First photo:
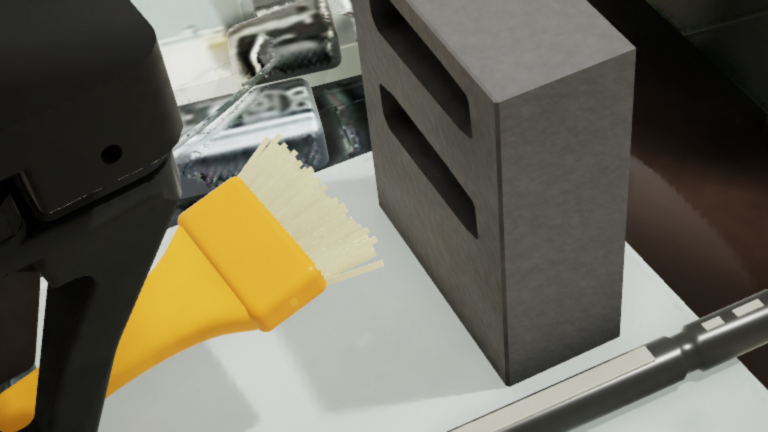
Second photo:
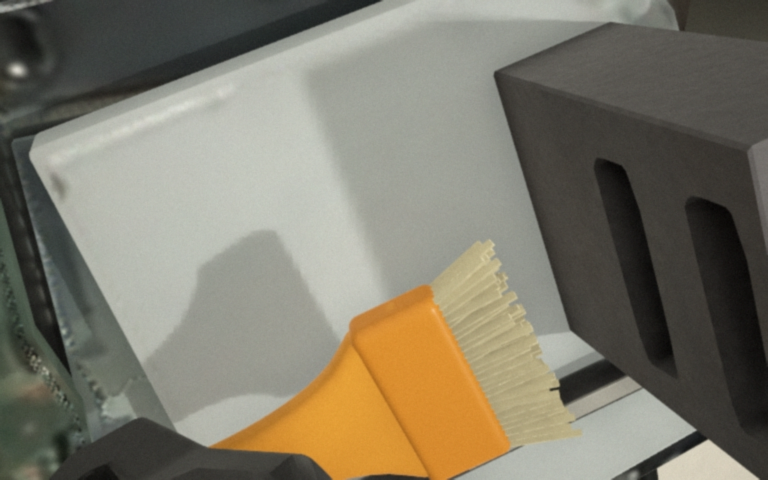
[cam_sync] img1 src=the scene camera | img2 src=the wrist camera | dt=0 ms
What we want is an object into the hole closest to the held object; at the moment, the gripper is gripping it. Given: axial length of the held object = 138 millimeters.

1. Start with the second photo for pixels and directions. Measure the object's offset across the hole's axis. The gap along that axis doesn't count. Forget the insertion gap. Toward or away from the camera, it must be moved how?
Away from the camera
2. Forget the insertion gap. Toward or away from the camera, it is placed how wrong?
Too much toward the camera
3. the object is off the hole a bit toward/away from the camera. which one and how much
toward, 1.6 mm
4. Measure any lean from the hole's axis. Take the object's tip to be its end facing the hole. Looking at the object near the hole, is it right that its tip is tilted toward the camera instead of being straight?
Yes
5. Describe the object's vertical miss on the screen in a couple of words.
Too far down
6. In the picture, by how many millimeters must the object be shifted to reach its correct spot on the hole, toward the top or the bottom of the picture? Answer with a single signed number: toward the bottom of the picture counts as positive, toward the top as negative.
-2.4 mm
